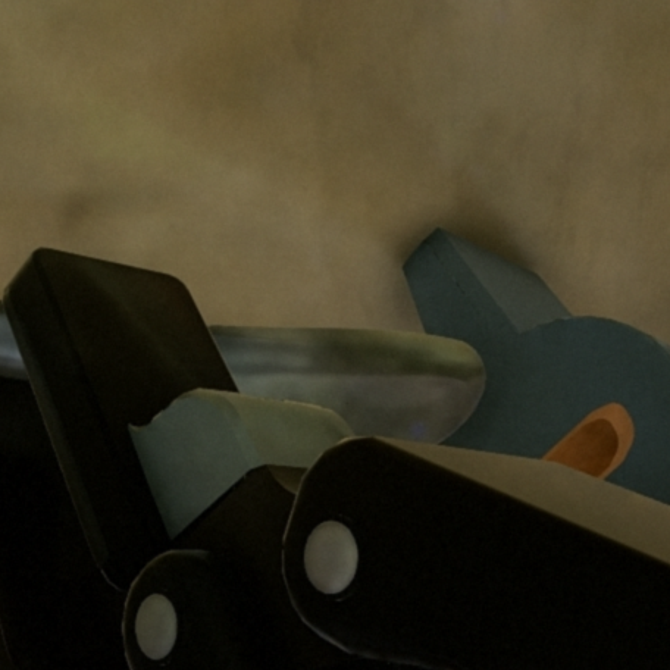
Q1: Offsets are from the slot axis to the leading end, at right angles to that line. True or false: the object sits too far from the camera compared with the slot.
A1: True
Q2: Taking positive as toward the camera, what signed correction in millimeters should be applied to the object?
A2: +9.6 mm
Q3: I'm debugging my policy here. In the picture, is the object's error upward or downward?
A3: Upward
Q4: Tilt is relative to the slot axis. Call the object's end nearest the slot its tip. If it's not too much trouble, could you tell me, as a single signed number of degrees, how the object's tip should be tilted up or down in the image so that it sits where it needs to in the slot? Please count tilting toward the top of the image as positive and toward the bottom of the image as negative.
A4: -7°
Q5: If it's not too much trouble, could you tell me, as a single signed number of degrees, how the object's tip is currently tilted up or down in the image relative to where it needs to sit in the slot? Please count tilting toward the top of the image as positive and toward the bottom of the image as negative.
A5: +7°
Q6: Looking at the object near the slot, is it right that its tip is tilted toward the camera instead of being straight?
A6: No
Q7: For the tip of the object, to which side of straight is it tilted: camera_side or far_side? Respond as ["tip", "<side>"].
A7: ["tip", "far_side"]
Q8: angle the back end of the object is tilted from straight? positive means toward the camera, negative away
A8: +9°
